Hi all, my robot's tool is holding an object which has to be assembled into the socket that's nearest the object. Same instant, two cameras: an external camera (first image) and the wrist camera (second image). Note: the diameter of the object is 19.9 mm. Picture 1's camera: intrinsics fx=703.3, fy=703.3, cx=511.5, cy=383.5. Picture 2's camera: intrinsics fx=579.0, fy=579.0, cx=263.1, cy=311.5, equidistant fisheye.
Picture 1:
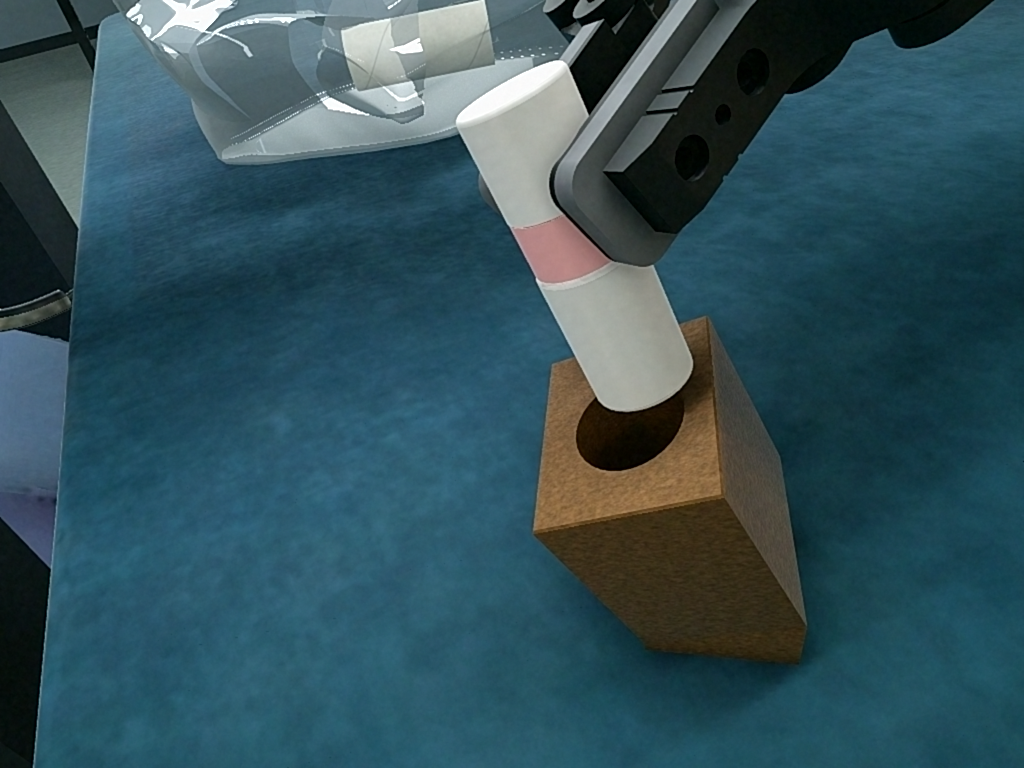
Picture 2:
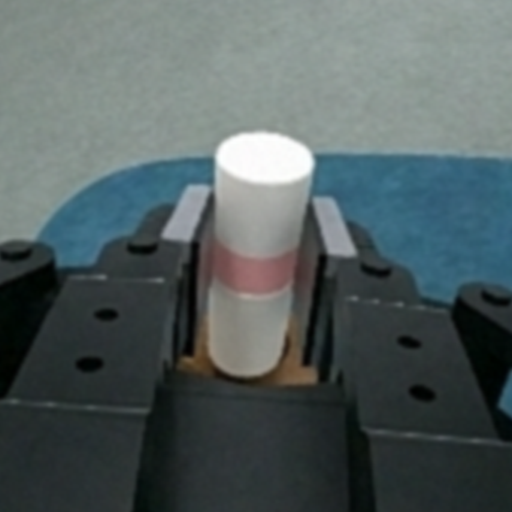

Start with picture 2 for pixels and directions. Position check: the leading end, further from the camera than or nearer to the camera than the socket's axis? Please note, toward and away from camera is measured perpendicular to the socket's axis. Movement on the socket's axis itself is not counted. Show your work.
Picture 2: leading end at [244, 348], socket at [248, 344]
Picture 1: leading end at [645, 380], socket at [628, 421]
Let g be the gap along the axis, d the offset away from picture 2's camera, and s the offset to the right in picture 2
s ≈ -1.1 mm
In picture 2 it looks -1.2 mm out along the axis: 0.77 g + 0.64 d = -1.2
In picture 1 it looks 7.4 mm across the axis (right is positive): -0.92 d - 0.4 s = 7.4
Solving: g = 4.7 mm, d = -7.6 mm
Answer: Nearer

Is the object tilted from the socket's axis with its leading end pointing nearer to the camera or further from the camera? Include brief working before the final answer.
If it were straight, the object would be seen about 50° from end-on
It's seen about 40° from end-on
Its rear end leans 50 - 40 = 10° nearer to the camera, so its leading end points further from the camera
Answer: Further

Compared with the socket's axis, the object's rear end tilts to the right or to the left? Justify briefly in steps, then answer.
Leading end at [244, 348]
50 mm back along its center line: [261, 195]
If it were straight, that would be at [236, 175]
The difference has a component of 23.0 px to the right
At about 4.66 px/mm, that's 23.0 / 4.66 = 4.9 mm
Its rear end leans asin(4.9 / 50) = 6° that way, so its leading end points to the left
Answer: Right
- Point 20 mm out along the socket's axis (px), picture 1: [583, 358]
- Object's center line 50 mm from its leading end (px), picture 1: [535, 148]
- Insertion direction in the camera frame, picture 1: [0.51, 0.61, 0.60]
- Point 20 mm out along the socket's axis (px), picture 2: [246, 285]
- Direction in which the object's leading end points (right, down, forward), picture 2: [-0.09, 0.68, 0.72]
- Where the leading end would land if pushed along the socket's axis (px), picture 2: [245, 362]
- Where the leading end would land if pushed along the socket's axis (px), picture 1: [654, 394]

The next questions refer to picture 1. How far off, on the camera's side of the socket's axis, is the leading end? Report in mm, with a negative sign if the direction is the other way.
-2.3

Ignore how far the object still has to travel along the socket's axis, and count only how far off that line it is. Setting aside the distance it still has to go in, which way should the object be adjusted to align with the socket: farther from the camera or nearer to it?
Nearer

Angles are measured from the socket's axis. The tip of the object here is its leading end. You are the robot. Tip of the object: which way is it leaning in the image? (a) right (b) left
b

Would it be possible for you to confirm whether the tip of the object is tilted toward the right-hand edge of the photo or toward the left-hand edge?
It is tilted toward the left-hand edge.
